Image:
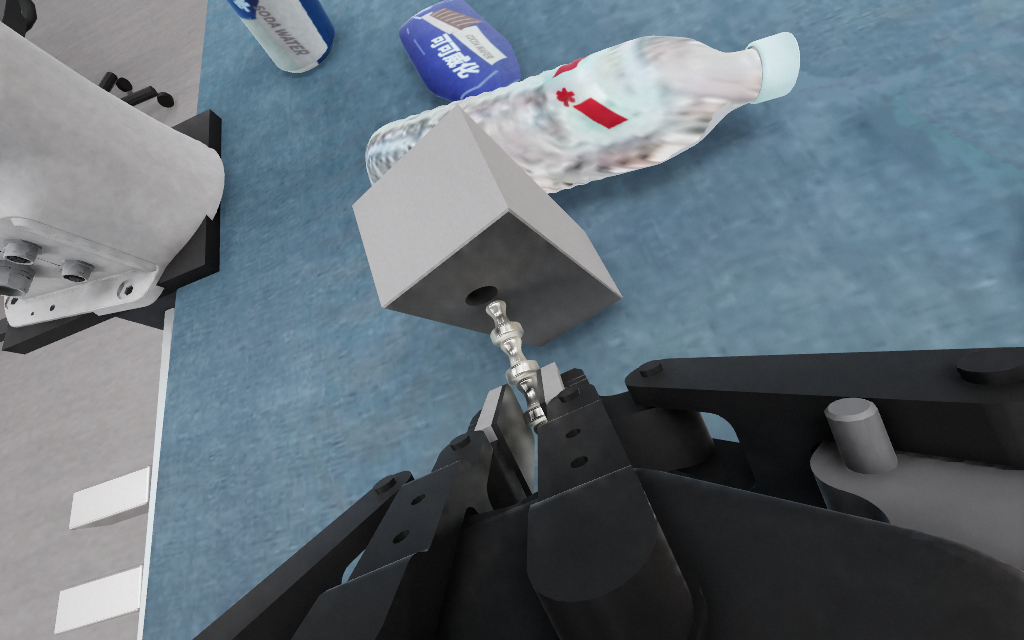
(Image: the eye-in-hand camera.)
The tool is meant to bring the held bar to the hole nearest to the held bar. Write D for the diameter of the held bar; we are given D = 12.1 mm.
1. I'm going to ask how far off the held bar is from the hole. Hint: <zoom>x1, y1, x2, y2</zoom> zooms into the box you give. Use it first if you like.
<zoom>400, 250, 570, 420</zoom>
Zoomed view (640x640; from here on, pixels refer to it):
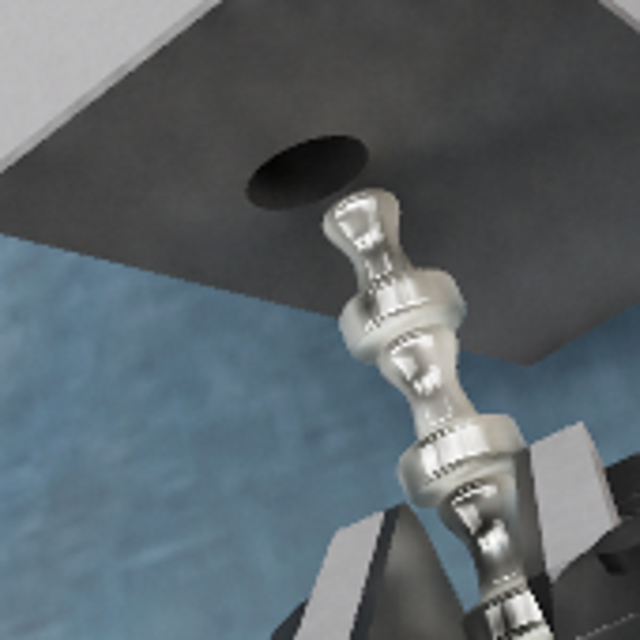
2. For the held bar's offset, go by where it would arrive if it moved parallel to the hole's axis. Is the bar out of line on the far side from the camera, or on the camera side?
On the far side from the camera, 3.9 mm.
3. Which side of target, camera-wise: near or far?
Far.
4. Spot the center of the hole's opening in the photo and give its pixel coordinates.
x=307, y=173
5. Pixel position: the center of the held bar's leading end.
x=355, y=202
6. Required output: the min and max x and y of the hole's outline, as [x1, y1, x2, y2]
[245, 135, 368, 209]
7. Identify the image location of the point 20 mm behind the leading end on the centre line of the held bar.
x=426, y=374
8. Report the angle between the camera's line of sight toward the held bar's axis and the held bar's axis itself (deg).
63.6
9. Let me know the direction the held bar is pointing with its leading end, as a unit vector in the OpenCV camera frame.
[-0.36, -0.84, 0.40]
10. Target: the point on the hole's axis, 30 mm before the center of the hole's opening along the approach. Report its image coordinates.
x=417, y=441
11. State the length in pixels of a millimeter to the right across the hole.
10.0
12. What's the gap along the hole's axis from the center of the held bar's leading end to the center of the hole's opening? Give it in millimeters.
3.0 mm
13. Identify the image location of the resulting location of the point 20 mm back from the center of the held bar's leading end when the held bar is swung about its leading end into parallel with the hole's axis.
x=427, y=374
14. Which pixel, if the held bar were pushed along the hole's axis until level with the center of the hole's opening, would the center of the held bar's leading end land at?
x=344, y=177
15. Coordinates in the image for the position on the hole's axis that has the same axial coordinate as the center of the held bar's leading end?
x=318, y=199
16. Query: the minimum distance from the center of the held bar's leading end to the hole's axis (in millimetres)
5.1
